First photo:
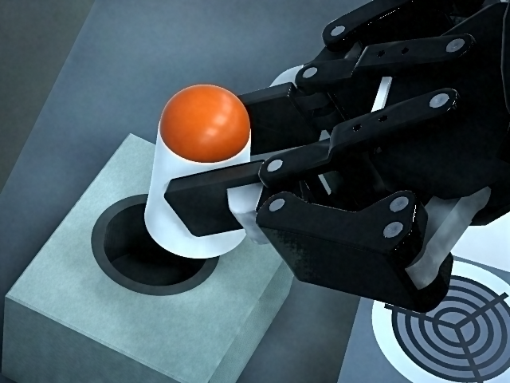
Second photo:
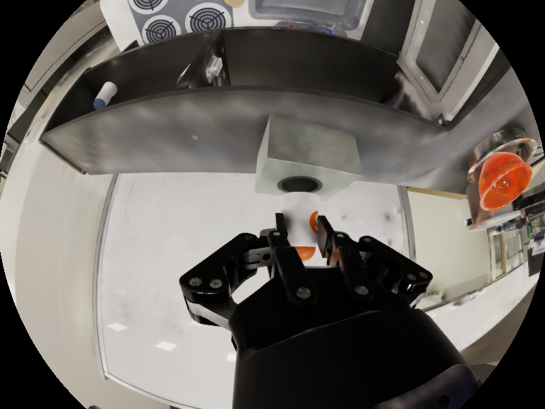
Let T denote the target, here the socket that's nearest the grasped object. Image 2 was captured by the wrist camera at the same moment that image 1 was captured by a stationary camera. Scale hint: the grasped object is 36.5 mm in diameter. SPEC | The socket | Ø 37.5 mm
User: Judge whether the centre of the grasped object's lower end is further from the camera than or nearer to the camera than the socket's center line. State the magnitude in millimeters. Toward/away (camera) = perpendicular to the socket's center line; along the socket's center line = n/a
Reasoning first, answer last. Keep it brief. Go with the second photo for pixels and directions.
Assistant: The second photo: leading end at [299, 197], socket at [299, 186]
The first photo: leading end at [197, 217], socket at [156, 243]
Let g be the gap along the axis, d the offset away from the second photo's camera, and s the offset to the right in the second photo
s ≈ -0.4 mm
In the second photo it looks 10.8 mm out along the axis: 0.91 g + 0.4 d = 10.8
In the first photo it looks 12.6 mm across the axis (right is positive): -1.0 d = 12.6
Solving: g = 17.4 mm, d = -12.6 mm
So: 12.6 mm nearer

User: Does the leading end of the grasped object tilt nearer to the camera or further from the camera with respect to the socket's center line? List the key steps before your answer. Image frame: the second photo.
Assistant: If it were straight, the grasped object would be seen about 70° from end-on
It's seen about 73° from end-on
Its back end leans 73 - 70 = 3° further from the camera, so its leading end points nearer to the camera
So: Nearer
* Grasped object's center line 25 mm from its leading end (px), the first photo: [201, 169]
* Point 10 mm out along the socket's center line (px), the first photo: [158, 225]
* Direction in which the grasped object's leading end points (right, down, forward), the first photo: [-0.08, 0.66, 0.75]
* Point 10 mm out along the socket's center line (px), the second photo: [299, 195]
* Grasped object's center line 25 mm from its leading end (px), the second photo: [299, 225]
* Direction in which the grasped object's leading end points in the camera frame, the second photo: [0.04, -0.97, 0.25]
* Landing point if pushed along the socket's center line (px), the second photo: [299, 180]
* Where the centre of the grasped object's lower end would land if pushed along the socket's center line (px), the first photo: [191, 248]
